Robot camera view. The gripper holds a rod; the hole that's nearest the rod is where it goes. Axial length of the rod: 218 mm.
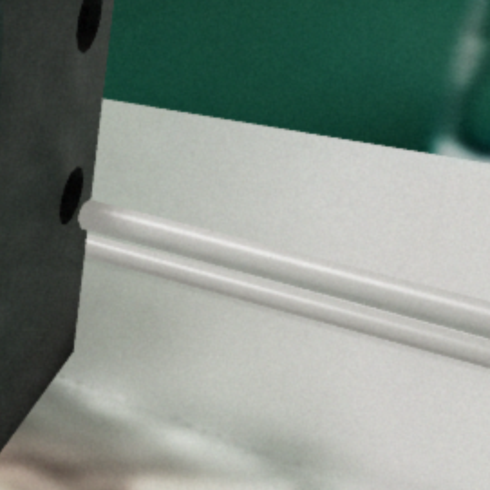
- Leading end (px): (83, 213)
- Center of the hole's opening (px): (71, 195)
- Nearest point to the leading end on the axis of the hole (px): (91, 201)
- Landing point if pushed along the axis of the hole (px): (63, 208)
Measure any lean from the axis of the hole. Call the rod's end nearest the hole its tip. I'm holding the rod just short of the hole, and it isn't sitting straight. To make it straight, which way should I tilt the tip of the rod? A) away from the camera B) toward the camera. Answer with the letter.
B
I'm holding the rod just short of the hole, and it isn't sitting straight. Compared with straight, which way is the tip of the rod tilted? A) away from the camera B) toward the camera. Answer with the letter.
A
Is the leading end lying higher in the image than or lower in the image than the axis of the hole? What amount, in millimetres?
2 mm lower
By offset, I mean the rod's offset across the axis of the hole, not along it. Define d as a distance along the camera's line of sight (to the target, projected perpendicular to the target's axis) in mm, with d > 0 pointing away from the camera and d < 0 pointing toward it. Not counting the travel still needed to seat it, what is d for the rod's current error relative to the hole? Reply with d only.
-2
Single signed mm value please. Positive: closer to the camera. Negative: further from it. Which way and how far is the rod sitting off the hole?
2
